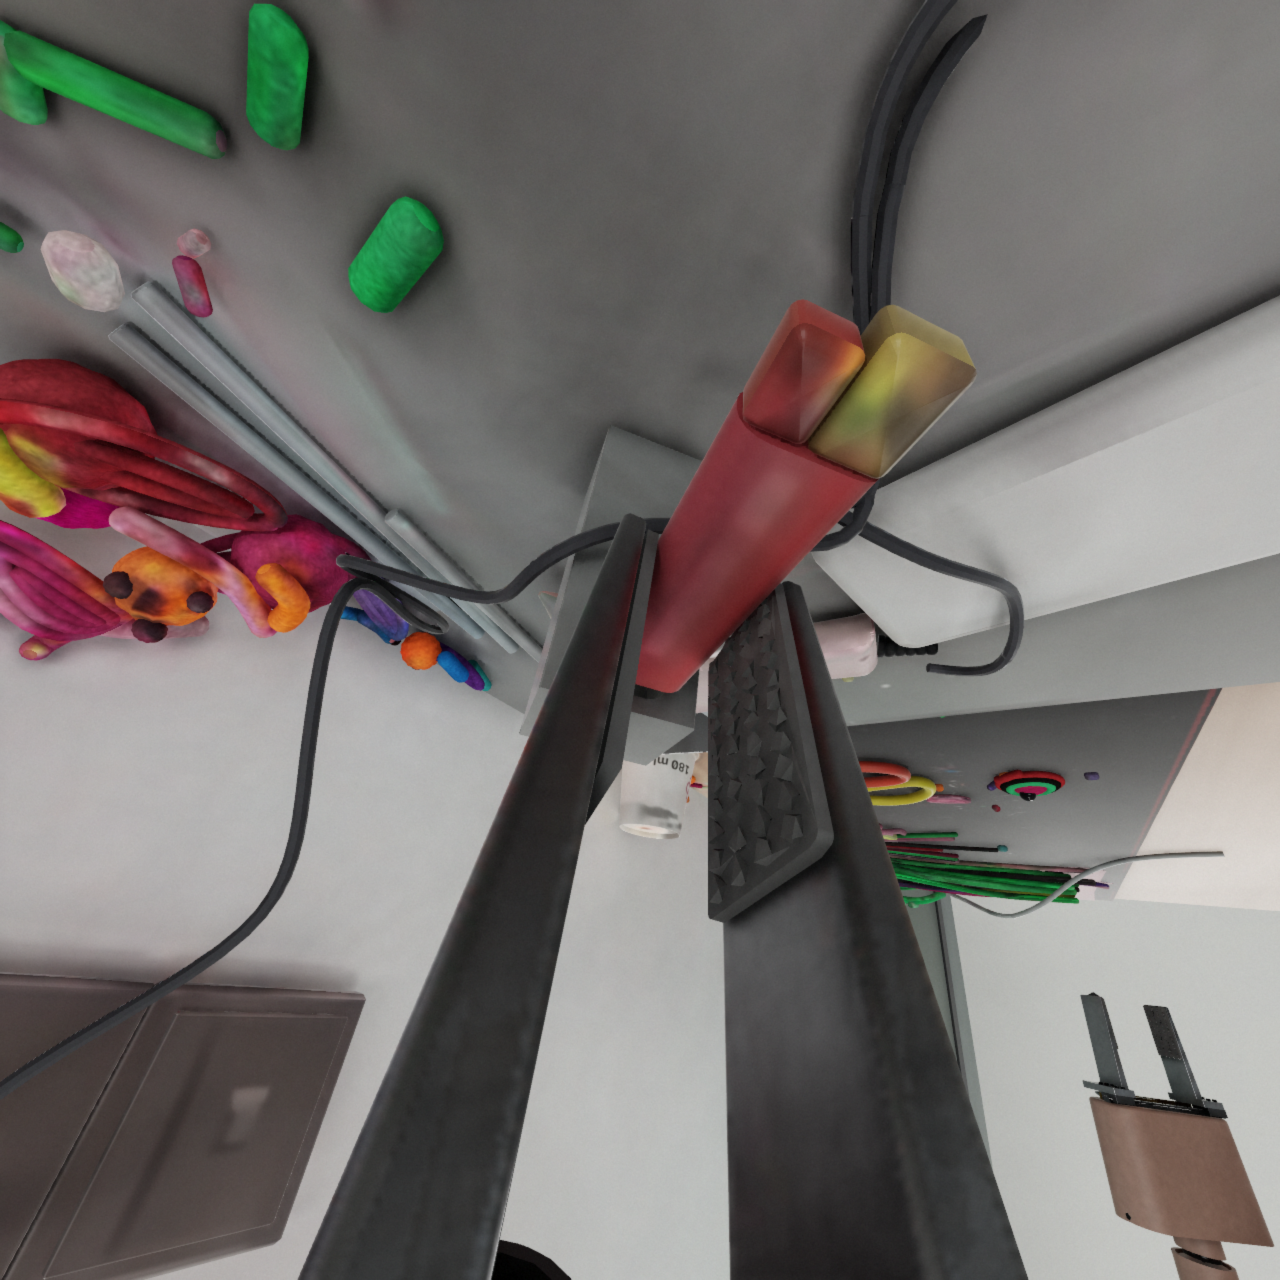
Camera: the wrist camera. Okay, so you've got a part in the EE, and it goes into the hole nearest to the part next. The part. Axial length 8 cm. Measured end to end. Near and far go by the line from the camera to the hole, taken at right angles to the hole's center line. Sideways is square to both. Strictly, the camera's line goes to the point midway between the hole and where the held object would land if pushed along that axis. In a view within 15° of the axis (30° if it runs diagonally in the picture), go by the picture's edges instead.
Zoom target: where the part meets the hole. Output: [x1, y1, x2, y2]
[460, 380, 850, 770]
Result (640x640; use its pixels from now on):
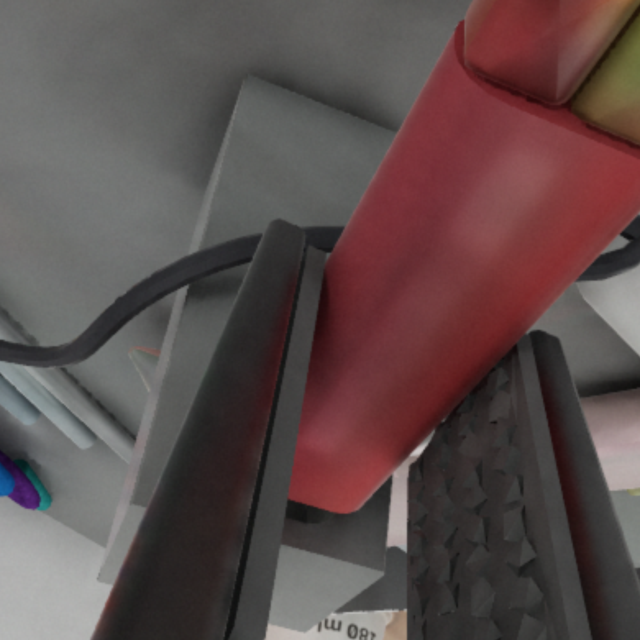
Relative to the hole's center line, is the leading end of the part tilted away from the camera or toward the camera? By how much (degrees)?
toward, 3 degrees
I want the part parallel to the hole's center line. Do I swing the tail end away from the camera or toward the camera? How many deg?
toward, 3 degrees
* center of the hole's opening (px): [267, 468]
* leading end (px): [296, 470]
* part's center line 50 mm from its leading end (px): [477, 224]
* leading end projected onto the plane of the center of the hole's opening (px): [286, 483]
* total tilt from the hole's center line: 3 degrees
